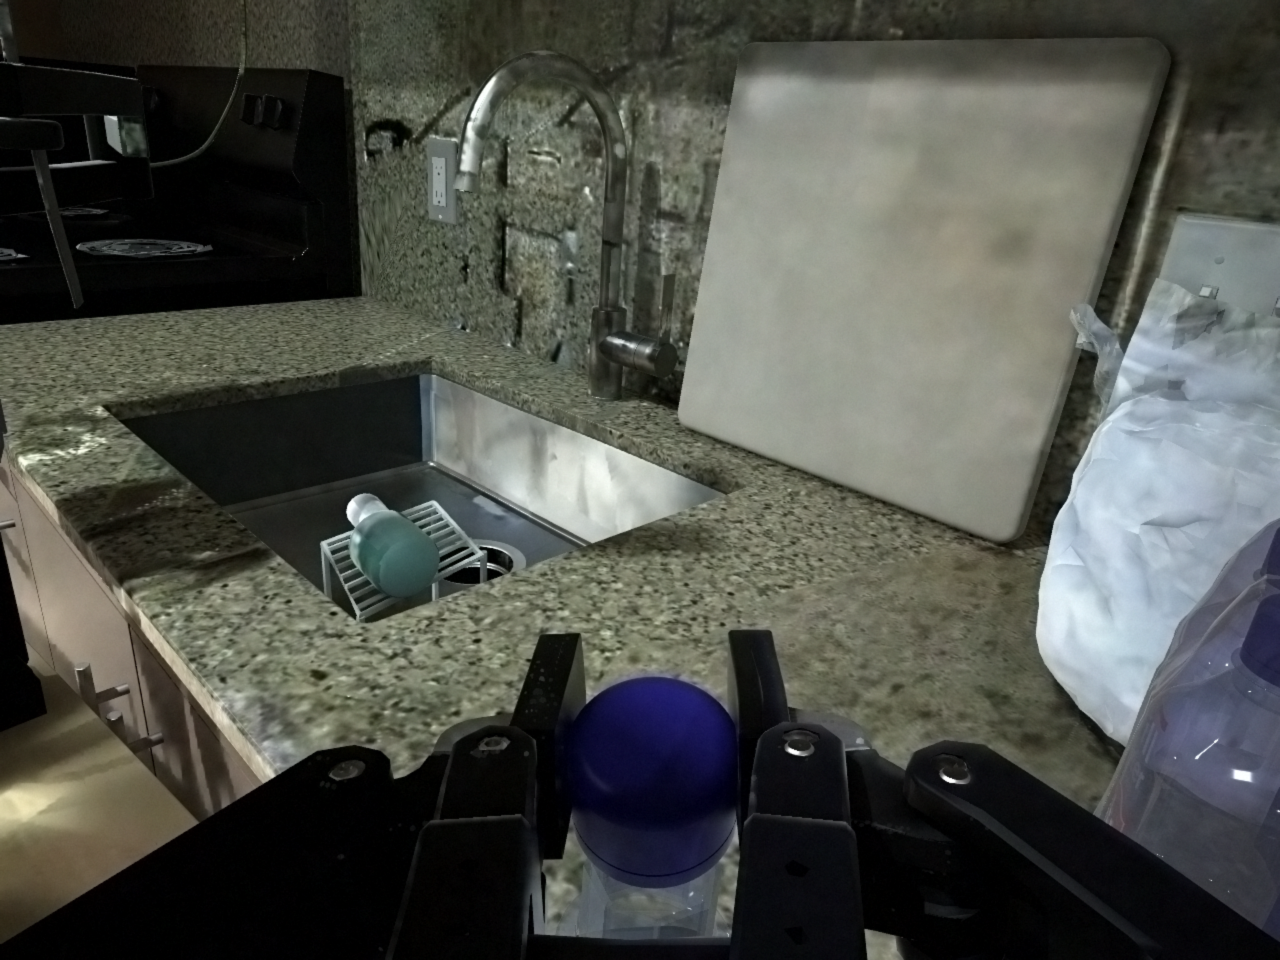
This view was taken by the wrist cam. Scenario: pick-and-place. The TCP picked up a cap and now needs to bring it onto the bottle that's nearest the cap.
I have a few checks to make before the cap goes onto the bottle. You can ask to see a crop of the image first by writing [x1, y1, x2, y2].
[380, 550, 790, 960]
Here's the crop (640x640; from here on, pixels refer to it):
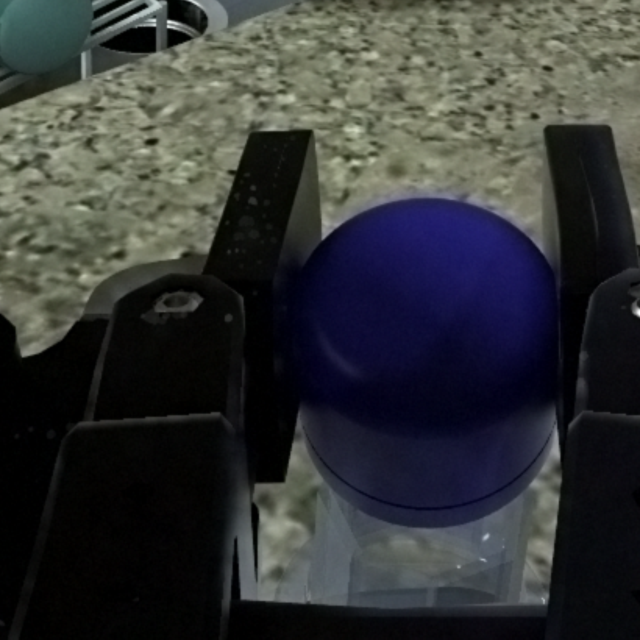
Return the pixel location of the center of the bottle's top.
[427, 493]
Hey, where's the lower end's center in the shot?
[428, 404]
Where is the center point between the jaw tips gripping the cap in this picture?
[430, 210]
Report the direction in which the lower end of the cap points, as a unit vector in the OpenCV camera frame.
[0.02, 0.81, 0.59]
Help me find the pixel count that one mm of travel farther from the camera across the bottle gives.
7.2
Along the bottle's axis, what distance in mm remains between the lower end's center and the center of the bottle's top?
5.6 mm
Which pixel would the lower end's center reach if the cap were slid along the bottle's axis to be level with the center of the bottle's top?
[424, 442]
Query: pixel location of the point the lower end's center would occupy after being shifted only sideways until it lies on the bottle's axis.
[431, 454]
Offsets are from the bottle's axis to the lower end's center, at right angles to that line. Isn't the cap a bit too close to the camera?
No
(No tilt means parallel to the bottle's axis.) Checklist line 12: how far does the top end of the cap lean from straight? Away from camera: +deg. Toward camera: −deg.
-14°
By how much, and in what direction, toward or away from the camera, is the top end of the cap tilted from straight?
14° toward the camera
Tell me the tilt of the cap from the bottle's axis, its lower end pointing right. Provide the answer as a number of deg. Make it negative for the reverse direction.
4
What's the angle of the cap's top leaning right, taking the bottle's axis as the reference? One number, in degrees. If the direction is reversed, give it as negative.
-4
